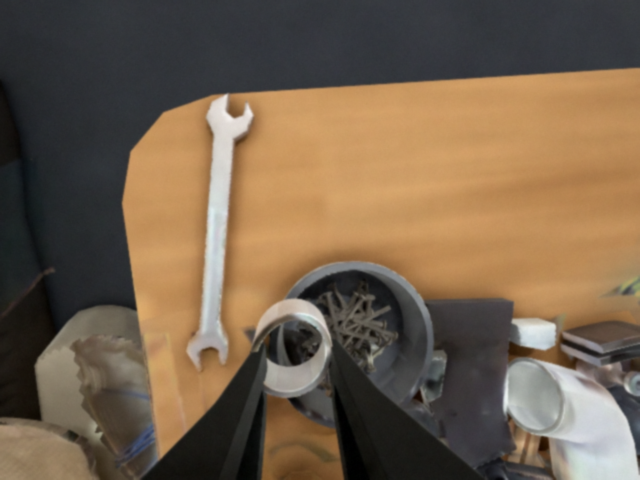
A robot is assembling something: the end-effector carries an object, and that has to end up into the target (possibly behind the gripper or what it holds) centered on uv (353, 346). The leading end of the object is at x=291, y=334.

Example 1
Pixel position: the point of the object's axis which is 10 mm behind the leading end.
x=291, y=344
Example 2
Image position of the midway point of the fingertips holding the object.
x=297, y=353
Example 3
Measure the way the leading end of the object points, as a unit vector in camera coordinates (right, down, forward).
[-0.10, -0.04, 0.99]
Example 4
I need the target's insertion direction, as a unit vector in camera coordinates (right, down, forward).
[-0.11, -0.02, 0.99]
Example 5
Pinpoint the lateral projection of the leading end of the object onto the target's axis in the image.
x=359, y=356
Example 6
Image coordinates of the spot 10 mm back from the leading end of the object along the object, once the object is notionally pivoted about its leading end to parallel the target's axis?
x=291, y=344
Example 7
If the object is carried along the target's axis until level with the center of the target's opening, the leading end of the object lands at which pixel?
x=291, y=325
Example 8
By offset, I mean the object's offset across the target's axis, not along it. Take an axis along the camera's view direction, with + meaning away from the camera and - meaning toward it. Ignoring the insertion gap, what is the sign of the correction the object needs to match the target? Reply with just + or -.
+
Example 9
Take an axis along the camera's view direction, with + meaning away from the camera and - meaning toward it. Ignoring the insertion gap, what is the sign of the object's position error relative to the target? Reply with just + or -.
-
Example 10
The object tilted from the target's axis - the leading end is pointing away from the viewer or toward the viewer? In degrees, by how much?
1 degree toward
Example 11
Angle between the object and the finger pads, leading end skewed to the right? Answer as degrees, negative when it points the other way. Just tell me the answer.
0
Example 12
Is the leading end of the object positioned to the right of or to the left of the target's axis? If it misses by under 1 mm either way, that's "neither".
Left
